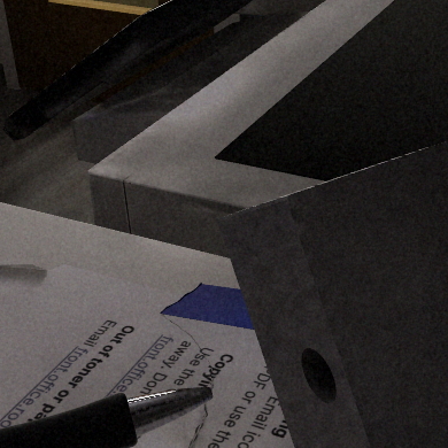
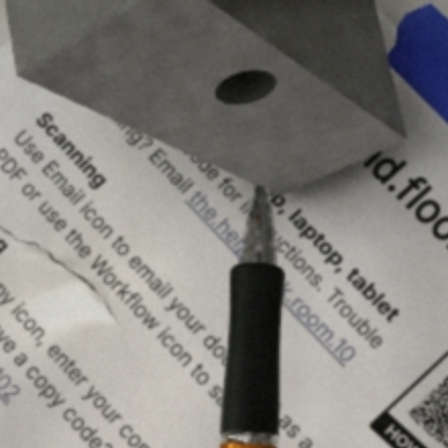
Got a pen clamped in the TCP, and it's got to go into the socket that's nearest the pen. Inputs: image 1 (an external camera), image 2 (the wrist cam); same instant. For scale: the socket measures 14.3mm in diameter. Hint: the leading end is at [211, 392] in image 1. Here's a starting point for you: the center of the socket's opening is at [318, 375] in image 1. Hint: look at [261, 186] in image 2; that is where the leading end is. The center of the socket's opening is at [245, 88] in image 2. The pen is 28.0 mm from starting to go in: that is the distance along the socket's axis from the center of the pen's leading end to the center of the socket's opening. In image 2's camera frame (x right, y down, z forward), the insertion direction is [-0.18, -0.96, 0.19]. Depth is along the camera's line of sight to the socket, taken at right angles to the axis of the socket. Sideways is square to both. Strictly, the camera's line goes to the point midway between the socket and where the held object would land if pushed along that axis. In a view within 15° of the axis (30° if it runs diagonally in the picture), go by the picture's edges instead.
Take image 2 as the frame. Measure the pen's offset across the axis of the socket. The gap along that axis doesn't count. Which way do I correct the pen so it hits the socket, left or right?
right
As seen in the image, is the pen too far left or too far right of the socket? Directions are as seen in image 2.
Too far left
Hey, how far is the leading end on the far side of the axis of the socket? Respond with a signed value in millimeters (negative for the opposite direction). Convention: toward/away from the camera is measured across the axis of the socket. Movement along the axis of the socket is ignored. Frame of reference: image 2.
-8.6
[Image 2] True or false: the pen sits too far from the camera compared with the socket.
False
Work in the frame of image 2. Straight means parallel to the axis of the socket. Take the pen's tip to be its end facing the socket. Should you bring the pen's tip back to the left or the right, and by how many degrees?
The left, 14°
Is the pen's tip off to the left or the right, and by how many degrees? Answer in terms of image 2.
The right, 14°
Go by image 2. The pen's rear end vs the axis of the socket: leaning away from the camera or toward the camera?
away
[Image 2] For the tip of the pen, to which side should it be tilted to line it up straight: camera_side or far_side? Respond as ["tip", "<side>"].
["tip", "far_side"]
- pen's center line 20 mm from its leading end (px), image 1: [121, 420]
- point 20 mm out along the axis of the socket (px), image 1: [248, 410]
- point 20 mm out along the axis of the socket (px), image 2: [262, 168]
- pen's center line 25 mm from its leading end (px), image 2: [256, 301]
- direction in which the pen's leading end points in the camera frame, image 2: [0.05, -0.99, 0.12]
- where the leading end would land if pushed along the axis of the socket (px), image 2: [237, 69]
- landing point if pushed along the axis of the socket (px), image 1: [314, 344]
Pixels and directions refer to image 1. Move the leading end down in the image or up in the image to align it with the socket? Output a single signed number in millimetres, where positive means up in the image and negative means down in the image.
-7.0
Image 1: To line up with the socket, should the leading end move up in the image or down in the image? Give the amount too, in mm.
down, 7.0 mm
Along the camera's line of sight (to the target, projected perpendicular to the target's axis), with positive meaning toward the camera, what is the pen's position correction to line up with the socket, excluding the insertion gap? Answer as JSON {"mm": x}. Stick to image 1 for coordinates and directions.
{"mm": -5.1}
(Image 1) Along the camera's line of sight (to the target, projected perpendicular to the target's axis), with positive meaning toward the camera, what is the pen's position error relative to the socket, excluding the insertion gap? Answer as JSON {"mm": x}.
{"mm": 5.1}
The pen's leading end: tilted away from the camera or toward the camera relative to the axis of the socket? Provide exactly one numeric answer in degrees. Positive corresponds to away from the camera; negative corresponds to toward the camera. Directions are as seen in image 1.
-12
